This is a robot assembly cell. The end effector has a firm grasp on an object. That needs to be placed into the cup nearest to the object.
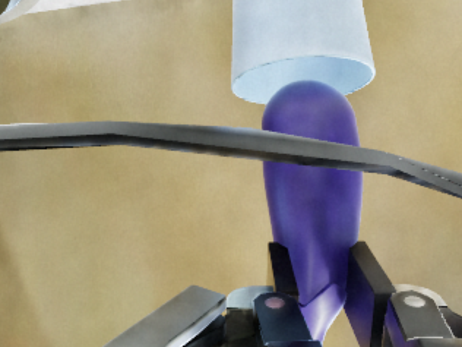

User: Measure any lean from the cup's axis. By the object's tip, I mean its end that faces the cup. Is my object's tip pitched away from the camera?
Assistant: No.
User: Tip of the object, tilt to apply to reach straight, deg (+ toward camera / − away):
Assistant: -3°
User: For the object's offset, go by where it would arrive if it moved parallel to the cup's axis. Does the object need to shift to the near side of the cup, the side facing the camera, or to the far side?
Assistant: far
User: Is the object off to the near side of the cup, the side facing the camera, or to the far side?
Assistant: near
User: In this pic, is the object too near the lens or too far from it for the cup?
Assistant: Too near
